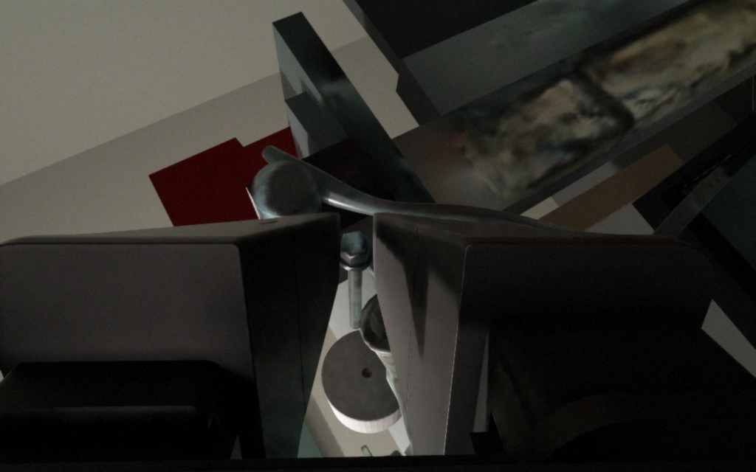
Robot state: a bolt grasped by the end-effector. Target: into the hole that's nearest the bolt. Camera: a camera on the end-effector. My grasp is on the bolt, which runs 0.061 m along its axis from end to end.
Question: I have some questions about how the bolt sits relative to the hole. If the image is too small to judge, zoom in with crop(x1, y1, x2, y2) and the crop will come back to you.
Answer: crop(310, 290, 440, 420)
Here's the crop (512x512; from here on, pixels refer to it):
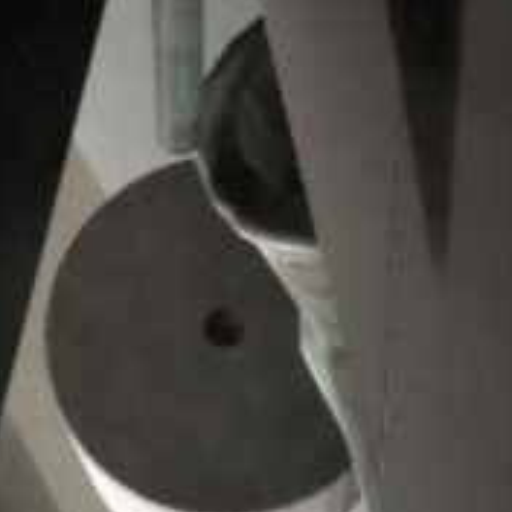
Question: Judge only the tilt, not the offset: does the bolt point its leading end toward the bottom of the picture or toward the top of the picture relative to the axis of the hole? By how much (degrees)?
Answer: 0°
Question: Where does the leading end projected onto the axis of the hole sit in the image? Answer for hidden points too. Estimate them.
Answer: [197, 132]
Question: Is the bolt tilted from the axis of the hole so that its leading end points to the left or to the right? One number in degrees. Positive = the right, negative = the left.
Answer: -3
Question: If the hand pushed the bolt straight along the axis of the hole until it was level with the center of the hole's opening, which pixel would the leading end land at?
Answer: [210, 329]
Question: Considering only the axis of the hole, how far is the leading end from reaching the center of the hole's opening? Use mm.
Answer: Can't tell exactly when looking along the axis: roughly 67 to 92 mm. A look from the side would settle it.
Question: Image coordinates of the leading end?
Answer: [179, 135]
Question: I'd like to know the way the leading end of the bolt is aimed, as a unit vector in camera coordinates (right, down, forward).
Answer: [-0.04, 0.52, 0.86]
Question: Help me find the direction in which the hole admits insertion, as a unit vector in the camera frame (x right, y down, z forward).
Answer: [0.02, 0.51, 0.86]
